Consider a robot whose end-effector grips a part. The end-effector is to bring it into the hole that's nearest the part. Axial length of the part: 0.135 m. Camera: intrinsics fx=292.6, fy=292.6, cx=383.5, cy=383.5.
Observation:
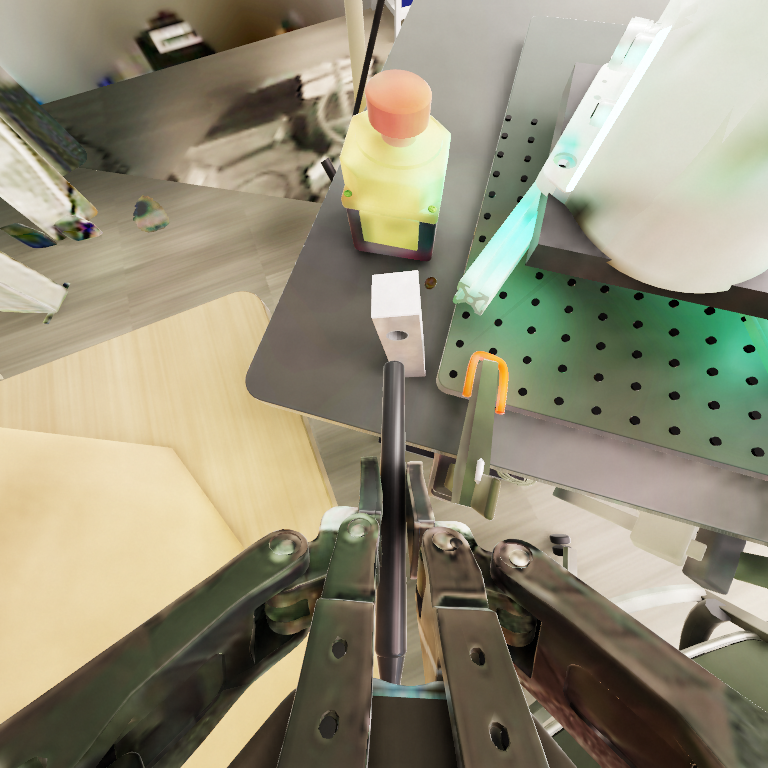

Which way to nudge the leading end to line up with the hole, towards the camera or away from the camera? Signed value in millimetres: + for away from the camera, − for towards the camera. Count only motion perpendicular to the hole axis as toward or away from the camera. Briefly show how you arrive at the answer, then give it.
Leading end at (394, 364), hole at (397, 335)
Gap along the axis ≈ 18.2 mm
Pushed straight in, it lands at (393, 333)
Its miss has a component of 2.1 px towards the camera
Scale that way ≈ 0.83 px/mm
Offset = 2.1 / 0.83 = 2.5 mm
So: 2.5
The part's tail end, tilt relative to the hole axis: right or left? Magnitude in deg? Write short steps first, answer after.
Leading end at (394, 364)
50 mm back along its center line: (393, 457)
If it were straight, that would be at (394, 461)
The difference has a component of 1.4 px left
At about 2.15 px/mm, that's 1.4 / 2.15 = 0.7 mm
Its tail end leans asin(0.7 / 50) = 1° that way, so its leading end points right
So: 1° left
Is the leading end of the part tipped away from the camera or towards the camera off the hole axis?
Away
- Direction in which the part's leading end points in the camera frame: [0.02, -0.87, 0.49]
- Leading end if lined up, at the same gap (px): (397, 366)
